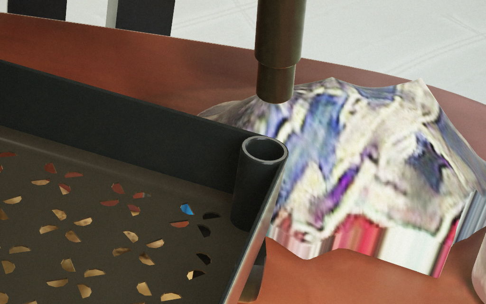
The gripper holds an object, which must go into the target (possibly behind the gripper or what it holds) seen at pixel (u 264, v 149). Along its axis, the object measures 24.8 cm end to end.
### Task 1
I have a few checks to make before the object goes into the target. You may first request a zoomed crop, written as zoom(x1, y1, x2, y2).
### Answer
zoom(140, 0, 390, 250)
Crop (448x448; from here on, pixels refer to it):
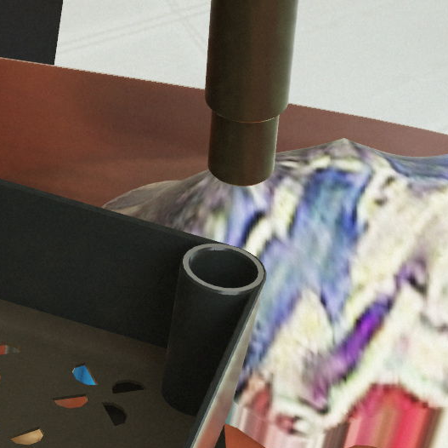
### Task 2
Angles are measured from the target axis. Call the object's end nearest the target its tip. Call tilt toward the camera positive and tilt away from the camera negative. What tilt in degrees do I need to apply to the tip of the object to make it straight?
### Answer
+6°
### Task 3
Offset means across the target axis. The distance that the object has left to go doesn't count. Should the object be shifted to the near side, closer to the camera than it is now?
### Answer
Yes
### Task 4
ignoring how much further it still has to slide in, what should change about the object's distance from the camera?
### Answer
make it closer
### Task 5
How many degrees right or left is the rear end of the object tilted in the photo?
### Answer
6° left.
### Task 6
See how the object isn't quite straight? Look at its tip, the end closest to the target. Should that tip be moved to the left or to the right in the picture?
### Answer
Left
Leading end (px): (240, 167)
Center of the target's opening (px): (223, 267)
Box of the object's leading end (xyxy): [207, 147, 273, 187]
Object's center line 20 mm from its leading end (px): (247, 86)
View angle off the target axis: 56°
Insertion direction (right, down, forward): [-0.16, 0.81, 0.56]
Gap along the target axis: 21.1 mm
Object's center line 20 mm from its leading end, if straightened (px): (258, 82)
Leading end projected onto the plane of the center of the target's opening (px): (222, 252)
